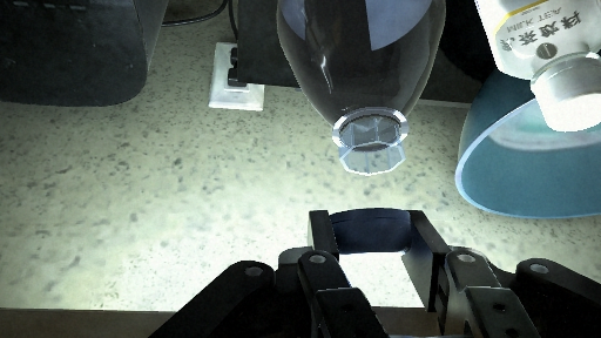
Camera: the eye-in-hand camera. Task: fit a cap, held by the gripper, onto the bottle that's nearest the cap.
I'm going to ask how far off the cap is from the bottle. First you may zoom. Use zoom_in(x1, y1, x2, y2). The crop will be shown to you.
zoom_in(280, 110, 450, 280)
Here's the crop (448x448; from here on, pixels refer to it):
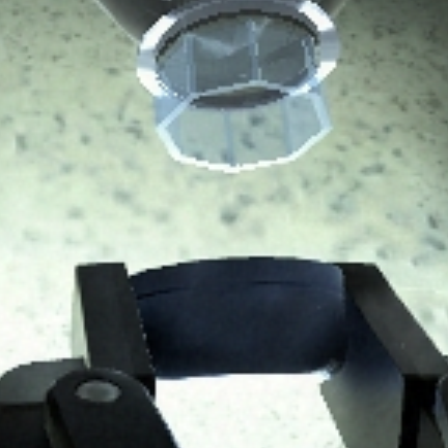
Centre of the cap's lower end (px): (228, 279)
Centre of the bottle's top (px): (244, 129)
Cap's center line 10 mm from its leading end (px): (233, 348)
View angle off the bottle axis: 58.9 degrees
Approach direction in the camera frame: [0.00, -0.86, 0.50]
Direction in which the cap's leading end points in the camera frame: [-0.03, -0.96, 0.29]
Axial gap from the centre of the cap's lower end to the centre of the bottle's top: 24 mm
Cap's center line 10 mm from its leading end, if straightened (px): (233, 344)
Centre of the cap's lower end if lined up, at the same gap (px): (258, 271)
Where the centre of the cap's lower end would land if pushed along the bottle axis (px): (216, 138)
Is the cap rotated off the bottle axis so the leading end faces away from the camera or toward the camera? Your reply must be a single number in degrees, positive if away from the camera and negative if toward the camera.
-13.4
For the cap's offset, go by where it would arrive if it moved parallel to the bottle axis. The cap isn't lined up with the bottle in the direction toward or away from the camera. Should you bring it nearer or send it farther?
Nearer
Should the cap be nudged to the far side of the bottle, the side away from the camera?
No
